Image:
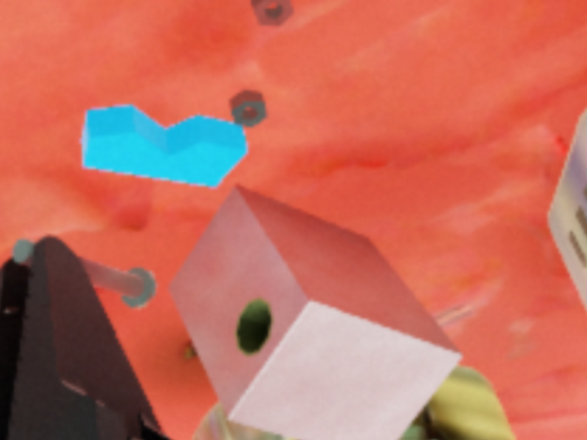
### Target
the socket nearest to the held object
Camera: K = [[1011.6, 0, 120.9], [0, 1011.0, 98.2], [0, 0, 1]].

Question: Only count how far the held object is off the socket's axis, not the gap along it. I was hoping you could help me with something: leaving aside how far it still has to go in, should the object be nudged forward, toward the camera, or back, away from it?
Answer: back
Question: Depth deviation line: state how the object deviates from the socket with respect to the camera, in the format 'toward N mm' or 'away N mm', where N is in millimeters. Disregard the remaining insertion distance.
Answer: toward 3.0 mm
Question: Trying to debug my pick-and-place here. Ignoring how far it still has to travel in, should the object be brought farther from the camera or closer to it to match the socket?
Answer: Farther
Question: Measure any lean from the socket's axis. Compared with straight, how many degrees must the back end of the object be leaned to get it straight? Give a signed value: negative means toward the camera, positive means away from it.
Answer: +24°
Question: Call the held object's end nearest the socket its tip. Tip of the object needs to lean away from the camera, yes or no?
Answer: No
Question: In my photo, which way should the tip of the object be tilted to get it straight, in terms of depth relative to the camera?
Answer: Toward the camera
